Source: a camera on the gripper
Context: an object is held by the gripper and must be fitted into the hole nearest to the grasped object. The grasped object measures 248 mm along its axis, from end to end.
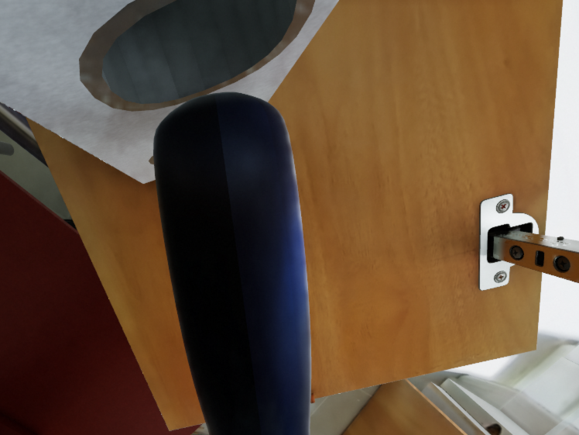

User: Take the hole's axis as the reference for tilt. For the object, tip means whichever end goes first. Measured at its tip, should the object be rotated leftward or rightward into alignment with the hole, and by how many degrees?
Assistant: Leftward, 10°

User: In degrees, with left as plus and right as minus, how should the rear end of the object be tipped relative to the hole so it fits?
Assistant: -10°

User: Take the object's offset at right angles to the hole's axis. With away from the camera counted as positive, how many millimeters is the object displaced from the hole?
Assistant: 5 mm

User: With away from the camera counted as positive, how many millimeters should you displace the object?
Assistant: -5 mm

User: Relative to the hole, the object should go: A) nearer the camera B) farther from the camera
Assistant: A
